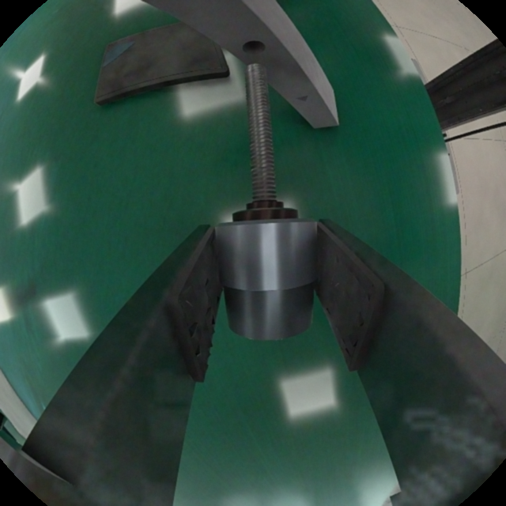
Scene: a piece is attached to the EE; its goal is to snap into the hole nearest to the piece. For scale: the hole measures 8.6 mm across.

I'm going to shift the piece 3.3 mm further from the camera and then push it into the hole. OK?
Not yet. That move goes the wrong way. Swing the piece's rear end 3° further from the camera, pivoting on its leading end. Move the piece 3.3 mm nearer to the camera. Then push it straight in.

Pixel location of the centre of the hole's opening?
(253, 47)

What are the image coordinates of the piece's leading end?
(255, 70)

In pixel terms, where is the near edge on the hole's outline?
(253, 40)

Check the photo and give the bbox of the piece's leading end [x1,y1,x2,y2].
[244, 63, 266, 76]

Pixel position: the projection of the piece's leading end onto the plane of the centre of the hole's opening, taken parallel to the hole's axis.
(254, 52)

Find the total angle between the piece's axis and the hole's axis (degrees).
4
